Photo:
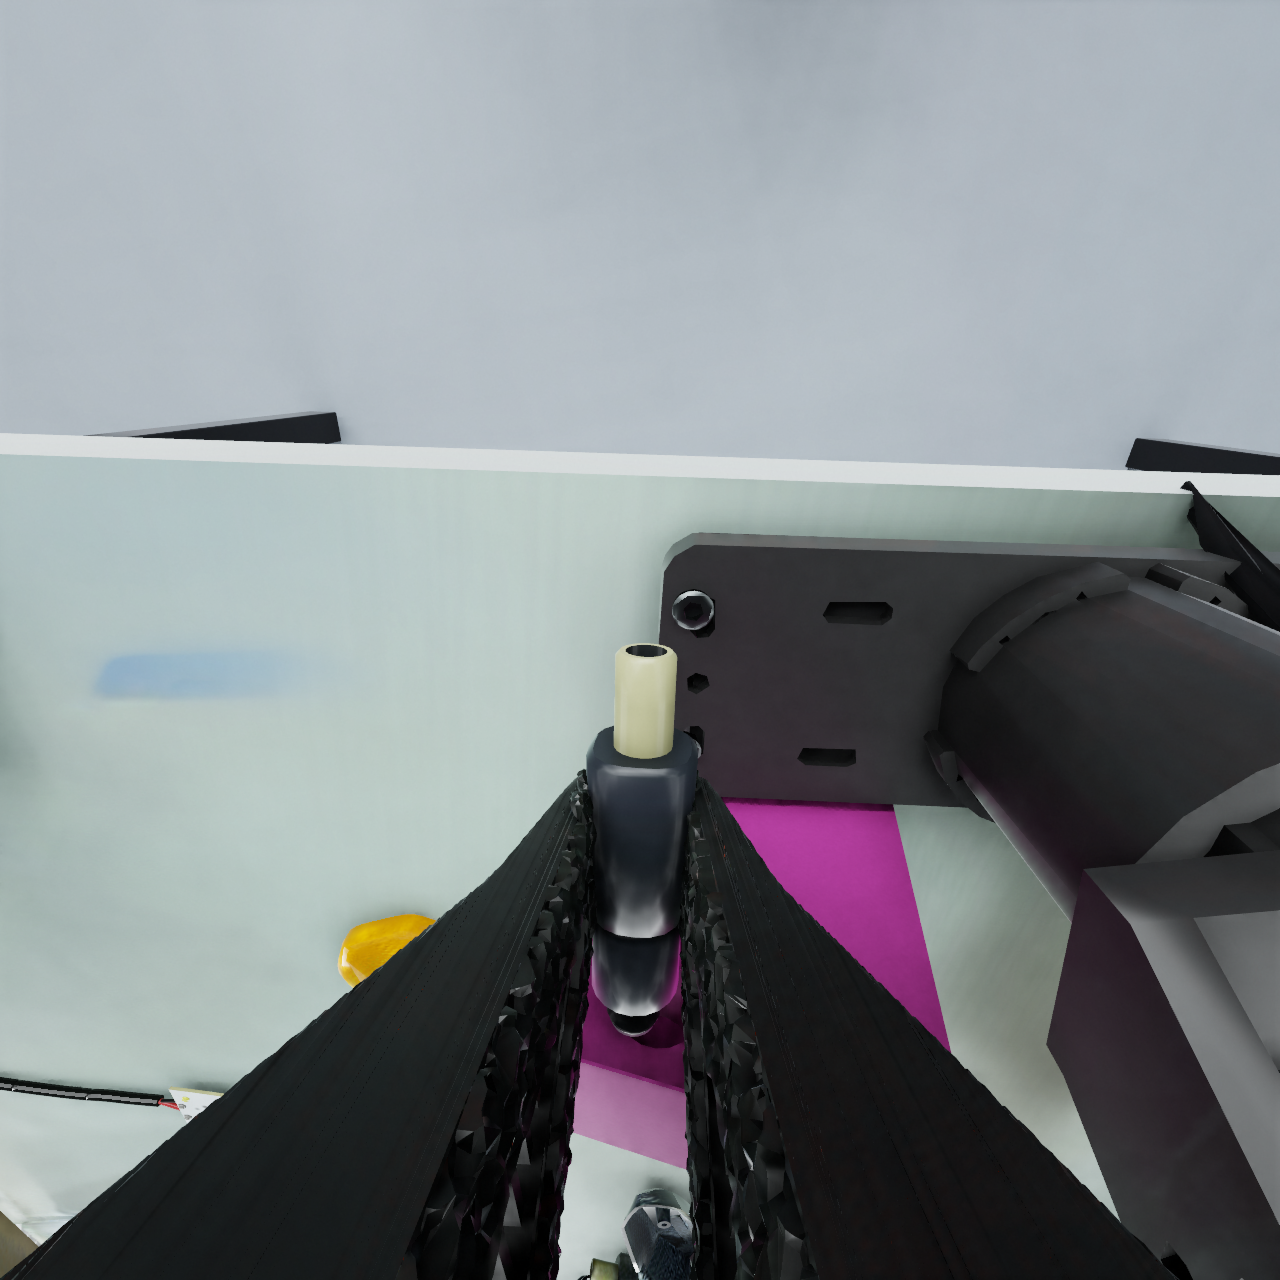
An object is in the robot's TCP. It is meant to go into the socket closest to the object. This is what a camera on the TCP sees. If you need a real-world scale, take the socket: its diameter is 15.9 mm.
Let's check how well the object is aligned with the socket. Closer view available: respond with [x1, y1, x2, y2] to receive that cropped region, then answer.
[300, 730, 830, 1260]
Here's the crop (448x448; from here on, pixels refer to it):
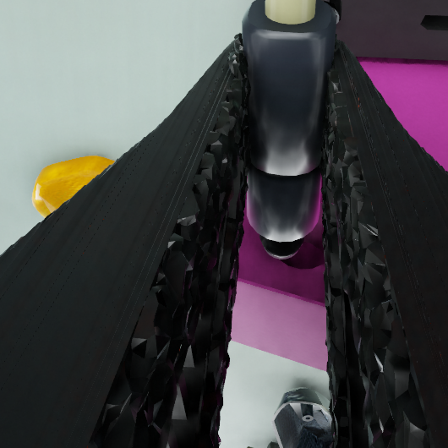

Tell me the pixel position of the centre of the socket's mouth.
[302, 230]

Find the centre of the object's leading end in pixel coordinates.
[281, 241]

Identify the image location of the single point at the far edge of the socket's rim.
[304, 196]

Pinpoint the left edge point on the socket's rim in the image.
[266, 226]

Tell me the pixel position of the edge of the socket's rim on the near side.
[300, 269]

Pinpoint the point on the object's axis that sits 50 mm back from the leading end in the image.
[289, 25]

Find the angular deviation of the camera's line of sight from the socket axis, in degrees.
33 degrees

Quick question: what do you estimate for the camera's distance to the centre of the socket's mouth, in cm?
12.5 cm

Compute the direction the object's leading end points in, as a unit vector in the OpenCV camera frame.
[-0.03, 0.96, 0.27]

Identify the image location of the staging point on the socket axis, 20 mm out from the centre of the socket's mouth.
[307, 167]

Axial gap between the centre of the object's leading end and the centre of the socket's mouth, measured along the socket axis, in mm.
3 mm

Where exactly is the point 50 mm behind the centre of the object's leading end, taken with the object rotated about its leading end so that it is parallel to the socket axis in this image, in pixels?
[292, 52]

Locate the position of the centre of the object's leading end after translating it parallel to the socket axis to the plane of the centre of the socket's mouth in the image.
[281, 249]

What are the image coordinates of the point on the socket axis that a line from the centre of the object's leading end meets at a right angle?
[303, 222]

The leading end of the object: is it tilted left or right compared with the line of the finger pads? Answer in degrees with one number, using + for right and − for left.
0

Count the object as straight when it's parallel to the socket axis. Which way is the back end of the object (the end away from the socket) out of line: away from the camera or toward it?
Away from the camera

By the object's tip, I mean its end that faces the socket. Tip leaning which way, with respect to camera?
Toward the camera.

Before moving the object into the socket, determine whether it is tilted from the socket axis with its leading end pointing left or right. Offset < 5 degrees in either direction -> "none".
none

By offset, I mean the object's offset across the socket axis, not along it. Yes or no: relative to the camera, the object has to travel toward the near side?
No
